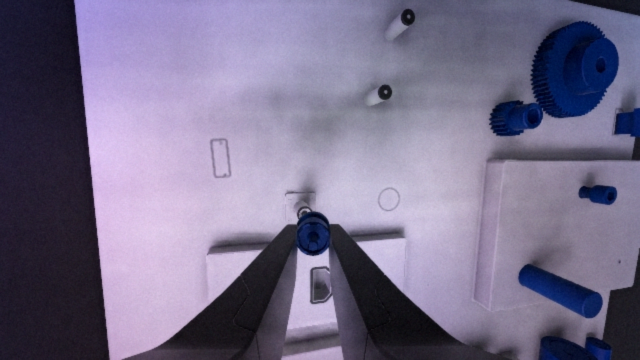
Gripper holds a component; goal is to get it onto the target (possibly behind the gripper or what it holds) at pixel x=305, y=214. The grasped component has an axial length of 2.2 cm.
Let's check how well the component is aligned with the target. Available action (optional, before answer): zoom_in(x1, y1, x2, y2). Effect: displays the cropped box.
zoom_in(250, 170, 350, 270)
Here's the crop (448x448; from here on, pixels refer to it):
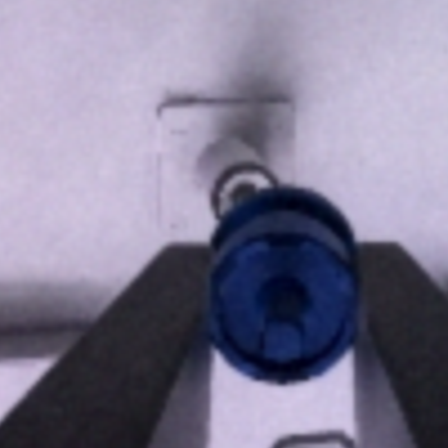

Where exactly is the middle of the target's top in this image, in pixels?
(248, 200)

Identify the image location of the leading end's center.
(283, 257)

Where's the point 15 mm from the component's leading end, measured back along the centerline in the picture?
(282, 311)

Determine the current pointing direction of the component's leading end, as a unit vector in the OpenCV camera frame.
[-0.03, -0.11, 0.99]

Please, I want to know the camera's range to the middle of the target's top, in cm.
12.8 cm

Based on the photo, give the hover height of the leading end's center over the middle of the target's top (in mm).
19.8 mm

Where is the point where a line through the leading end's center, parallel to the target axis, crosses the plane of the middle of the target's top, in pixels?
(247, 204)

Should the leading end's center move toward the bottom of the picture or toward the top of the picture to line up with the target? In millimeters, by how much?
up, 0.5 mm

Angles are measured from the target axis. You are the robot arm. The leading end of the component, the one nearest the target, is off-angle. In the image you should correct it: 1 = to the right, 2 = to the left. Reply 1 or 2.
2

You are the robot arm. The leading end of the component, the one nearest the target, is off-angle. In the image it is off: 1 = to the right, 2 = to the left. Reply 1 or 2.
1

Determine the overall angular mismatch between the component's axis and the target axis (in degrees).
12°
